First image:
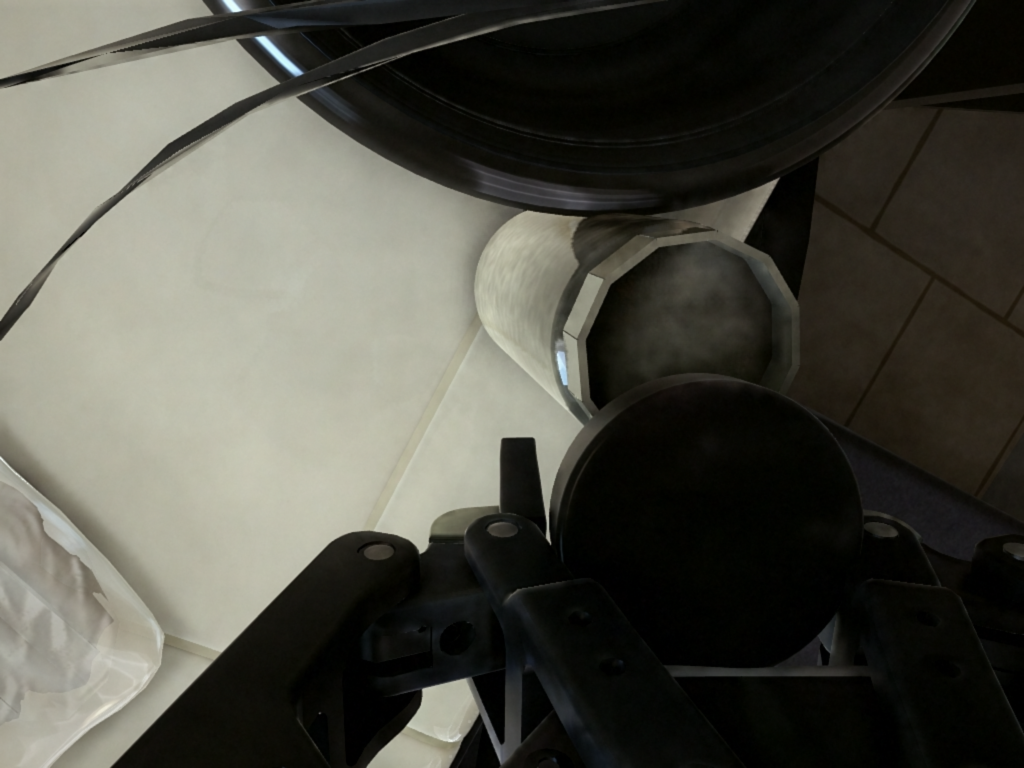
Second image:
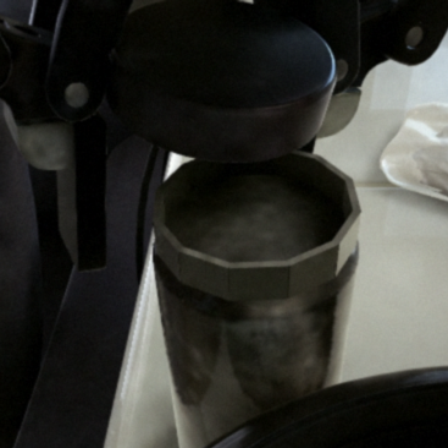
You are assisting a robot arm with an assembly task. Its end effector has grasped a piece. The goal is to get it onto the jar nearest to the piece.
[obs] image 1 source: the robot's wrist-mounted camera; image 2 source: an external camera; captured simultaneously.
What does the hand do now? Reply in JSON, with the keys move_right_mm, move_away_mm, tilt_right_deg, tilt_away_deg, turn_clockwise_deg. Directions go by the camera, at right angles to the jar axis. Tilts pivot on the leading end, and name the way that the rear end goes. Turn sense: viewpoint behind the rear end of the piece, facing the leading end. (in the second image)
{"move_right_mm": 7.2, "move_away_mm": -22.7, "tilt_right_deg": -11, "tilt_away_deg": 3, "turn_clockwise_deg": 0}
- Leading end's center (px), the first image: (692, 516)
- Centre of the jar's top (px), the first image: (692, 352)
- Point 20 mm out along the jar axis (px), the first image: (754, 383)
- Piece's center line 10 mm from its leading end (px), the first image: (711, 535)
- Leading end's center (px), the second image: (214, 97)
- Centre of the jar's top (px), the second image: (253, 200)
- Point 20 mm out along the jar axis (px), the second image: (253, 103)
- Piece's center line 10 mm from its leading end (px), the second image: (222, 50)
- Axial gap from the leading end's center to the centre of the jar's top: 9.6 mm
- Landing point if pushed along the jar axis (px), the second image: (215, 138)
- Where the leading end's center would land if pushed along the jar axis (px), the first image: (667, 493)
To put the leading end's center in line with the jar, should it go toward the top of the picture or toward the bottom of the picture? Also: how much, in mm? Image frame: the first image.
Up, 23.6 mm
